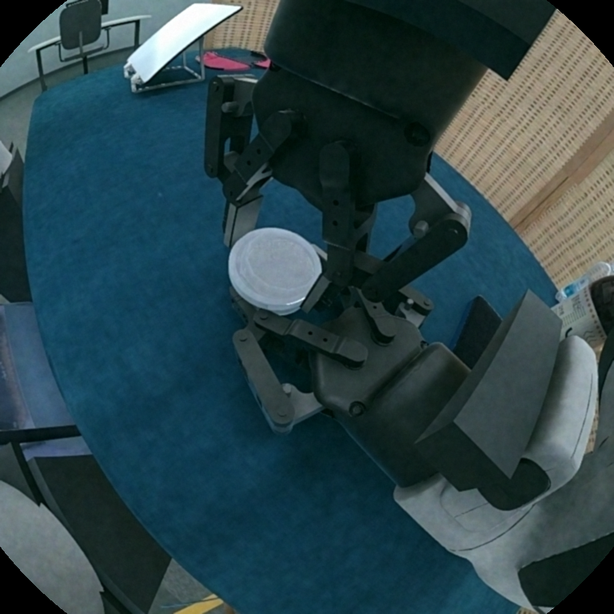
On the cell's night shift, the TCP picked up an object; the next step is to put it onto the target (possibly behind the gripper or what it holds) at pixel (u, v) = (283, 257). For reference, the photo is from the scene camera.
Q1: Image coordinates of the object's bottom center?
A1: (274, 268)
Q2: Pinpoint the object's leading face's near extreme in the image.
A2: (261, 308)
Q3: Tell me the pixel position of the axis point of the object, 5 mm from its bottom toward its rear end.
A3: (275, 264)
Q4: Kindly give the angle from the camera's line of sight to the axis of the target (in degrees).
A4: 39°
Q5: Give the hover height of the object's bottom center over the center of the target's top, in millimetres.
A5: 3.8 mm
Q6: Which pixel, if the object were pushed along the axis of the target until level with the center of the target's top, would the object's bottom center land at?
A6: (273, 271)
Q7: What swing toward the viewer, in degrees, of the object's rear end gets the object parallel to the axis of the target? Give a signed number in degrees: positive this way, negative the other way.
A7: -1
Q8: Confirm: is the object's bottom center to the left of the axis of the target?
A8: Yes
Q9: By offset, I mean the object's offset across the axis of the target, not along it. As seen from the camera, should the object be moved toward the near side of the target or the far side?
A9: far
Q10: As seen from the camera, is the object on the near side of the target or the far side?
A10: near
